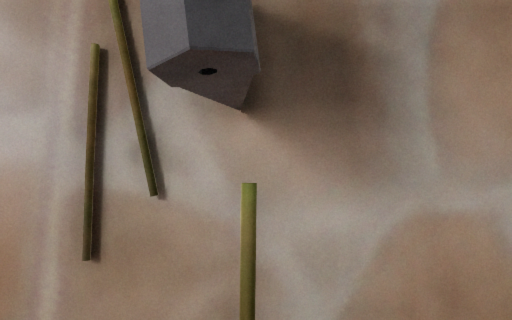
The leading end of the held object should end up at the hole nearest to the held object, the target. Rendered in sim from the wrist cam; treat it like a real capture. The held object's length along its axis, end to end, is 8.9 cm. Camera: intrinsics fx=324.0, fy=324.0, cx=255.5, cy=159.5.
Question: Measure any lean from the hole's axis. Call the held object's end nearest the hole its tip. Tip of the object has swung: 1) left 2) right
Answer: 2
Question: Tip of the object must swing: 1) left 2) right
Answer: 1
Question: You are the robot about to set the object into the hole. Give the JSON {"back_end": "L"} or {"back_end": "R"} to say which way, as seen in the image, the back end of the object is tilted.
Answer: {"back_end": "L"}
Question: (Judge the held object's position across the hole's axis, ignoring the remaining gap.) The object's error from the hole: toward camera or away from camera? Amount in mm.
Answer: Toward camera, 5 mm.
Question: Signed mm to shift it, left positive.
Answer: 7 mm
